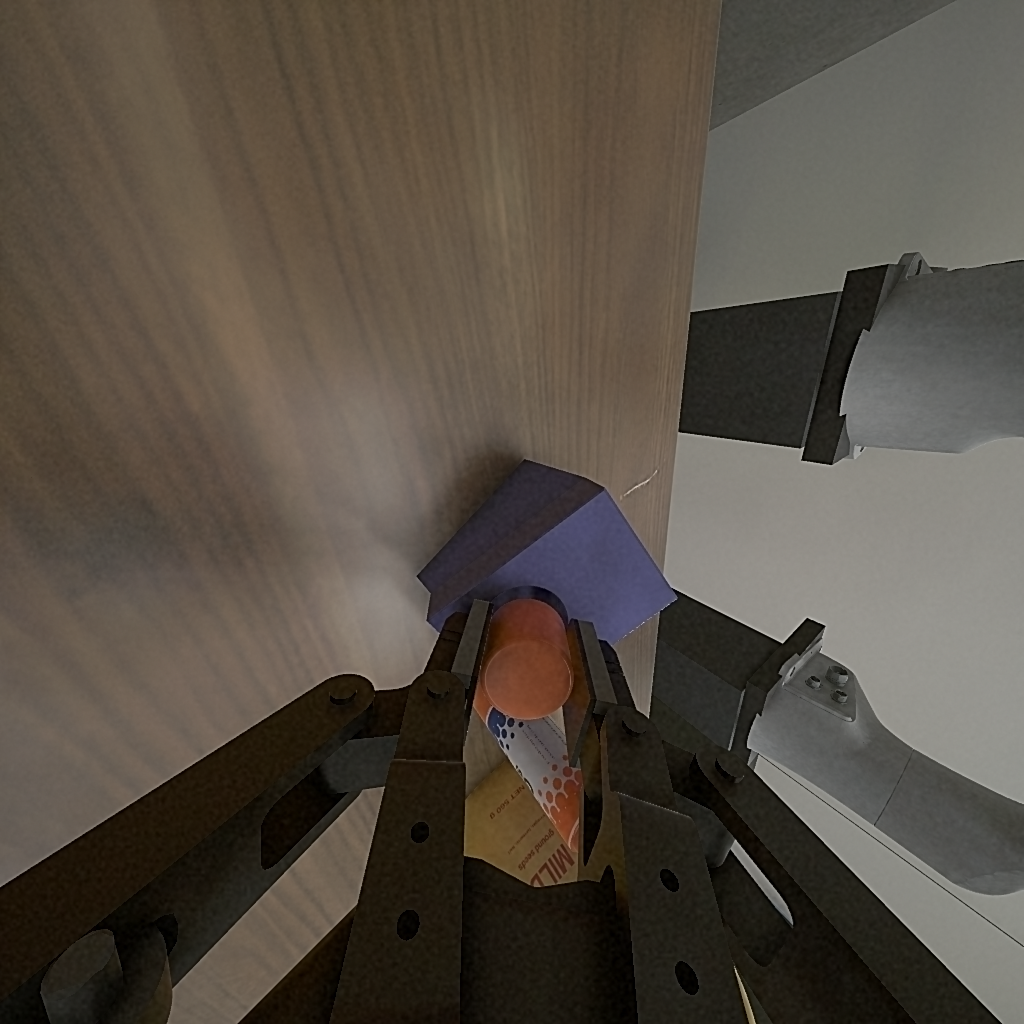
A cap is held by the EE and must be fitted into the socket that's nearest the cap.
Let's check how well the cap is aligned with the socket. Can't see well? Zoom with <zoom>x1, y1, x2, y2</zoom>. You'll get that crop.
<zoom>440, 570, 600, 730</zoom>
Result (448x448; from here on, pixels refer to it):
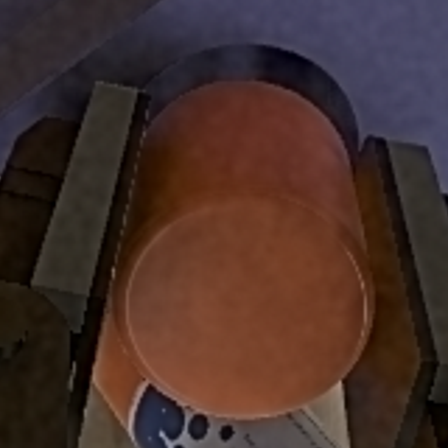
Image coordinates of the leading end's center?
[241, 180]
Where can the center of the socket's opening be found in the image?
[236, 158]
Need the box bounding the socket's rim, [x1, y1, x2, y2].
[110, 43, 358, 267]
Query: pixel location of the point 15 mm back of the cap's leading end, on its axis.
[241, 253]
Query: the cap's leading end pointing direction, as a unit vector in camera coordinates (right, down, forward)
[0.04, -0.20, 0.98]
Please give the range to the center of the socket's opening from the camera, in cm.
13.7 cm
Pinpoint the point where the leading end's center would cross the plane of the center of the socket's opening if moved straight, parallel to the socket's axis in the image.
[235, 161]
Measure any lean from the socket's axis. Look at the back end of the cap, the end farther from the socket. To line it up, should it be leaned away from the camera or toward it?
Away
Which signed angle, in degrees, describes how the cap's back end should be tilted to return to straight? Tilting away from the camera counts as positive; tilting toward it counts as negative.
+6°
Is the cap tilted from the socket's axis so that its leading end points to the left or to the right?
right
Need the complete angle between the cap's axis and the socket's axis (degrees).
11
